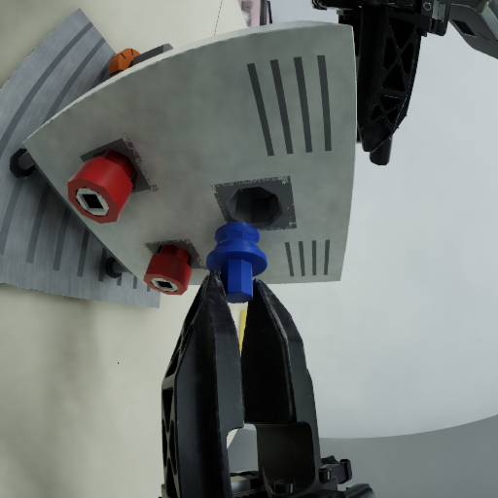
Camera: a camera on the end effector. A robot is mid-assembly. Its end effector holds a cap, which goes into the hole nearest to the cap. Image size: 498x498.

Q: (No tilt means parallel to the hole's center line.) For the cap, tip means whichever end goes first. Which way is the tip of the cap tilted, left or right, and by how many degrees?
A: Left, 7 degrees
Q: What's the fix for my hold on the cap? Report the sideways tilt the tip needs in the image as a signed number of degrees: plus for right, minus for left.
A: 7°
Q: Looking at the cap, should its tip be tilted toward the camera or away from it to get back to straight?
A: away
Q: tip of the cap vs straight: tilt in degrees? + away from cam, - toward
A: -4°
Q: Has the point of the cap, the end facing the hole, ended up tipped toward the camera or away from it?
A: Toward the camera
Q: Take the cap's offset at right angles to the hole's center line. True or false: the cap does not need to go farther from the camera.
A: True
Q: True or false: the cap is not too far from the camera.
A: False
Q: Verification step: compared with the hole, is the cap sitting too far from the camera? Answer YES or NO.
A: YES
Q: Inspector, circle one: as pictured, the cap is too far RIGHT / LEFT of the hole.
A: Left
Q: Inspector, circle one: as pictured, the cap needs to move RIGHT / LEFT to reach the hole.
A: Right
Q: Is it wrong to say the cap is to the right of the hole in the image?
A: Yes
